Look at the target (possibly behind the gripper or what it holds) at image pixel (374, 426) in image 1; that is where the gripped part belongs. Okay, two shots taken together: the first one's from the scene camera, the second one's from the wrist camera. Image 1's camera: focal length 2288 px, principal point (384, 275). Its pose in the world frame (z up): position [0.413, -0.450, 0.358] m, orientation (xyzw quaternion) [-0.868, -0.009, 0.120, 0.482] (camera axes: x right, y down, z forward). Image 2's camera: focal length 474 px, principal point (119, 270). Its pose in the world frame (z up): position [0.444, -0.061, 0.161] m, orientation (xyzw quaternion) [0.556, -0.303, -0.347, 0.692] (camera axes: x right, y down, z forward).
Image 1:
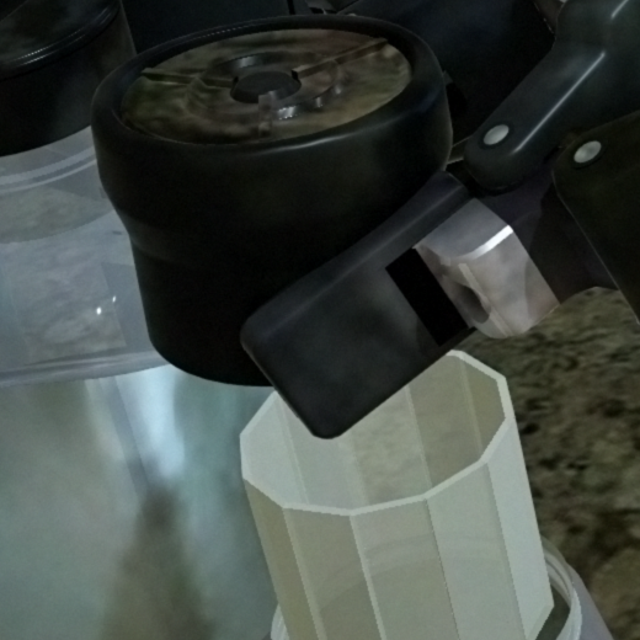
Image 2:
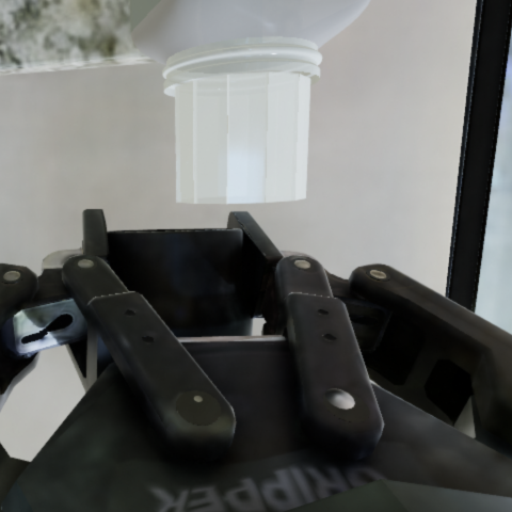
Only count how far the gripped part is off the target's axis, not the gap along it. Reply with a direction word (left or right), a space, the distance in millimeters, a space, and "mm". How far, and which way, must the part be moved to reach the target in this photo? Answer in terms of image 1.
right 6.4 mm
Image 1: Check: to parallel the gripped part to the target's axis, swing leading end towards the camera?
No
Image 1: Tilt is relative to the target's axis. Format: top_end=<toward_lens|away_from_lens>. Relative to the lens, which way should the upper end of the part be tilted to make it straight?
top_end=toward_lens
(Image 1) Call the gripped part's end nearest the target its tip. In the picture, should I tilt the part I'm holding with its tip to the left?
No
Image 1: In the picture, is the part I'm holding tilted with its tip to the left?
Yes
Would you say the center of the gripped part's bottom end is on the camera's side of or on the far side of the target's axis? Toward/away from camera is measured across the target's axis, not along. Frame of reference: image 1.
Far side
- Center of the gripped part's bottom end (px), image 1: (300, 309)
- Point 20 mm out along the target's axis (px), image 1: (346, 312)
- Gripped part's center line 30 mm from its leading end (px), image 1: (273, 131)
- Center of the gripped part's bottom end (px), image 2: (169, 229)
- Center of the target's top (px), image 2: (238, 199)
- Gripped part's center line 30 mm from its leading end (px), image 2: (170, 318)
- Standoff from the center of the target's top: 9.1 mm
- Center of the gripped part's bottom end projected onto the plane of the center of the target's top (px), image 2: (169, 202)
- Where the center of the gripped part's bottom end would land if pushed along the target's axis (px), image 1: (313, 358)
